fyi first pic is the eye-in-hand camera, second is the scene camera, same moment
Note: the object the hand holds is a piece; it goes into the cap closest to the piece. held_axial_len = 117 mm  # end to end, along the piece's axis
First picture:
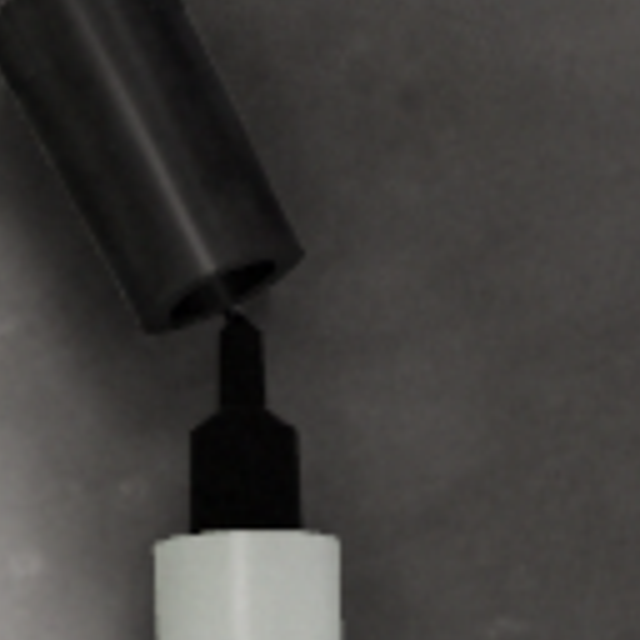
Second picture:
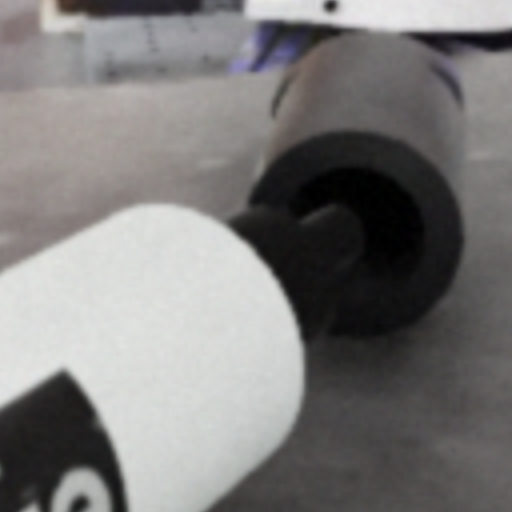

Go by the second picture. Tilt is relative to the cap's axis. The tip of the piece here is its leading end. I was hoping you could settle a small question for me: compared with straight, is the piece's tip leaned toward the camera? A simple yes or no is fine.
Yes

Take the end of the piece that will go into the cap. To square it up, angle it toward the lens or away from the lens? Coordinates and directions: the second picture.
Away from the lens

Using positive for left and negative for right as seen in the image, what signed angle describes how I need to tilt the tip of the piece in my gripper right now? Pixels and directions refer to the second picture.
24°

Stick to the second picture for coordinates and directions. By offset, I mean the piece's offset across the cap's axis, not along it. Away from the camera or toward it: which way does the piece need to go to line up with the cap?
away

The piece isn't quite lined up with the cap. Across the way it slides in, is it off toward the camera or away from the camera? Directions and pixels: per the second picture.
toward
